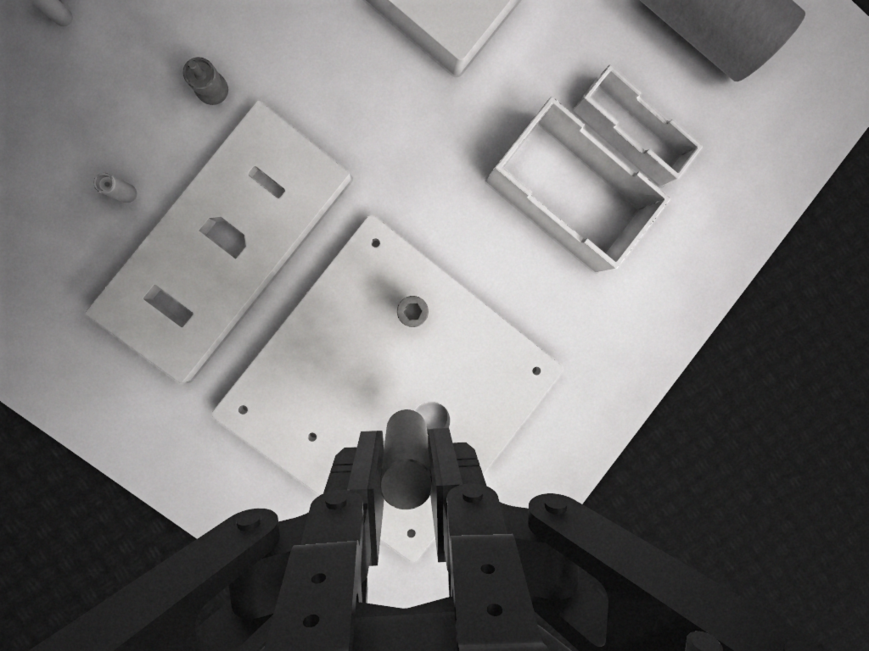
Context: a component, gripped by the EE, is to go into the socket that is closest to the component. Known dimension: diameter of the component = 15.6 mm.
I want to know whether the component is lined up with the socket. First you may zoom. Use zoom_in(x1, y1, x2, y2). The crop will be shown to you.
zoom_in(320, 350, 490, 520)
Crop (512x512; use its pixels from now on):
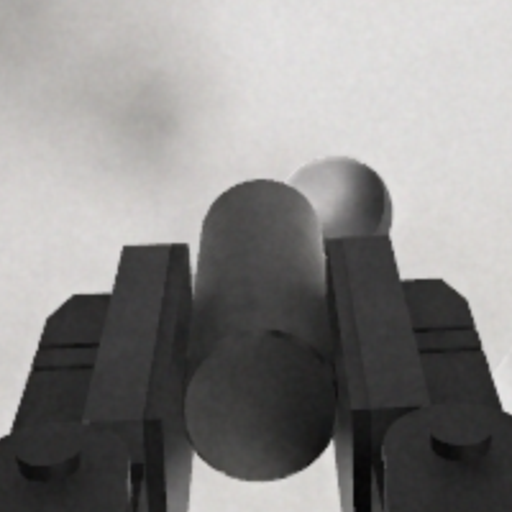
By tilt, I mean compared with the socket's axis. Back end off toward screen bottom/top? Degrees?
Toward screen bottom, 6°
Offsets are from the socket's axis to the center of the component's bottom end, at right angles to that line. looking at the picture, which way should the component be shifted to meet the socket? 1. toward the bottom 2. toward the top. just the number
1
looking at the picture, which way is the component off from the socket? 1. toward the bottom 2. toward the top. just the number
2
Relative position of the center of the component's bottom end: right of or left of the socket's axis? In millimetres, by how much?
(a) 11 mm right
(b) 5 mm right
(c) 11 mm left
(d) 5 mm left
c
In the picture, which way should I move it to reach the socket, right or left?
right
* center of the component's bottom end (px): (261, 236)
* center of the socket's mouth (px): (334, 214)
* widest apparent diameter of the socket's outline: 118 px
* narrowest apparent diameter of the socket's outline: 113 px
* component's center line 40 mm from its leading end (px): (260, 368)
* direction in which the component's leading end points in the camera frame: [-0.06, -0.13, 0.99]
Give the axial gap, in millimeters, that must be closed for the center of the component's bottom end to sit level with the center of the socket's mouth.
Can't tell exactly when looking along the axis: about 8 to 31 mm. A side view would settle it.
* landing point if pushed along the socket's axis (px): (256, 200)
